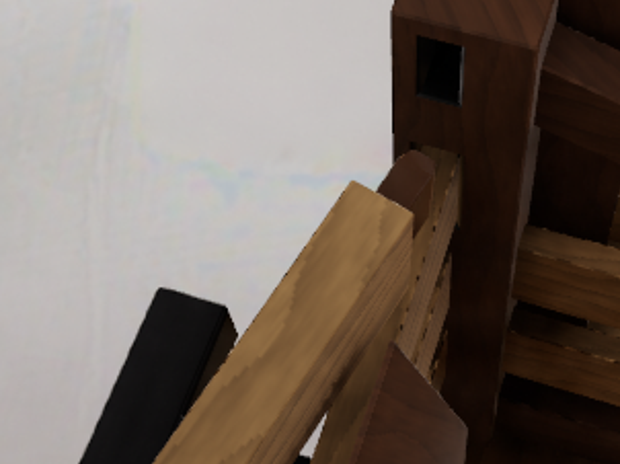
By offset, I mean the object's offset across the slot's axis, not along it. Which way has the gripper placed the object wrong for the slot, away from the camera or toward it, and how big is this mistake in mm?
Toward the camera, 2 mm.
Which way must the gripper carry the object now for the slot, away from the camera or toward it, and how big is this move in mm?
Away from the camera, 2 mm.
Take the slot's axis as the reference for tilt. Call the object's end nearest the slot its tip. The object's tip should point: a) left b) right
a
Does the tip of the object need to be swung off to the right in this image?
No.
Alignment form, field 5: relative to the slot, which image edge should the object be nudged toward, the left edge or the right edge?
Left edge
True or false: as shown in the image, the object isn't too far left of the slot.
True
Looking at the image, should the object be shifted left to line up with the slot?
Yes
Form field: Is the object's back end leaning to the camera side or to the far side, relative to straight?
The back end leans 2° to the far side.
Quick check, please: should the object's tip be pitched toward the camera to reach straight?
No
